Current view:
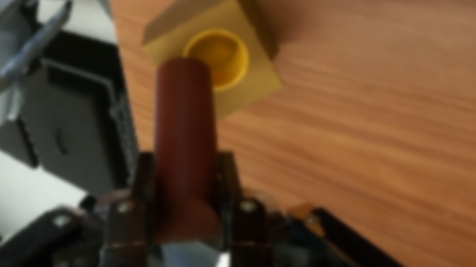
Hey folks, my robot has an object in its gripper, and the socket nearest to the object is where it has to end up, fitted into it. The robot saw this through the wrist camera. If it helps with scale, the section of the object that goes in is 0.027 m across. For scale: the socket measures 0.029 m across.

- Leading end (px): (183, 74)
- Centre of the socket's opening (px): (215, 61)
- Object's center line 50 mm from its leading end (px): (186, 174)
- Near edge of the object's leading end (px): (179, 56)
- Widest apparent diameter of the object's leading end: 56 px
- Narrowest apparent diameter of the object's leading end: 35 px
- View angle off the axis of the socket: 24°
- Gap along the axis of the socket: 7 mm
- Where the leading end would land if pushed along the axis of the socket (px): (183, 68)
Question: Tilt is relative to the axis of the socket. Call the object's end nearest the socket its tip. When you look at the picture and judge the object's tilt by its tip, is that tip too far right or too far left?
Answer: The tip is too far right.
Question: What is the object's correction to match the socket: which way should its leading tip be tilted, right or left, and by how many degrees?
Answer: Left, 4 degrees
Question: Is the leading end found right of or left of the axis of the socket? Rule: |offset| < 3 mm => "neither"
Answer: Left
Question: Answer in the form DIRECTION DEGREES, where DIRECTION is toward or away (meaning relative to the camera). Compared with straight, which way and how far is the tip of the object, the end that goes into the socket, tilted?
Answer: toward 27
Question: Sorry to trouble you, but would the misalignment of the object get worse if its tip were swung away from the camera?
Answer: No
